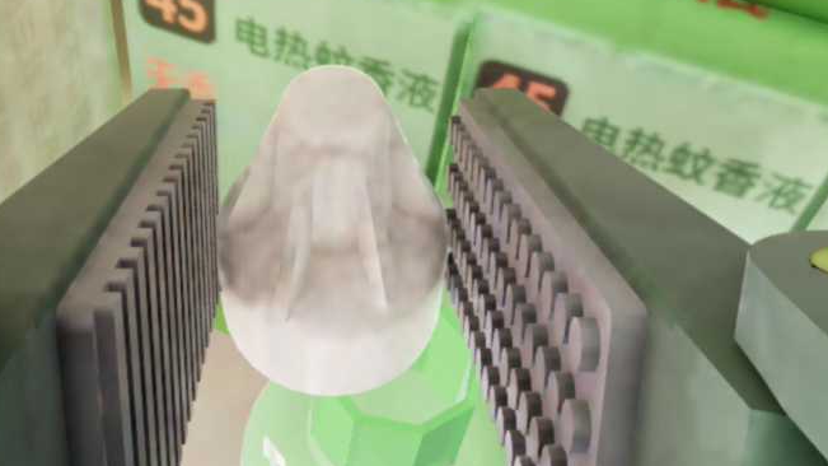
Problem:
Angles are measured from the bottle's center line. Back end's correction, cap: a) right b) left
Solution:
a
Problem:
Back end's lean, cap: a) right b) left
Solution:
b
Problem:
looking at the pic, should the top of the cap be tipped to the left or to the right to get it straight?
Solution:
right
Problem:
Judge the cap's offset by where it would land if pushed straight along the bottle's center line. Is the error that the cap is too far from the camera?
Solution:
Yes
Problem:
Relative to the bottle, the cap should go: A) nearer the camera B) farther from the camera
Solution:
A
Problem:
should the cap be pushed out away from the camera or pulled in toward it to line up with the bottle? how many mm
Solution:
pulled in toward the camera, 4 mm
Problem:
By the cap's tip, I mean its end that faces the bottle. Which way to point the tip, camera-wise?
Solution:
Toward the camera.
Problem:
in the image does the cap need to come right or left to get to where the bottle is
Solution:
right
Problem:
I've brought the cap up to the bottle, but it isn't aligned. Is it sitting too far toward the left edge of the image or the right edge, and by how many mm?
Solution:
The left edge, 10 mm
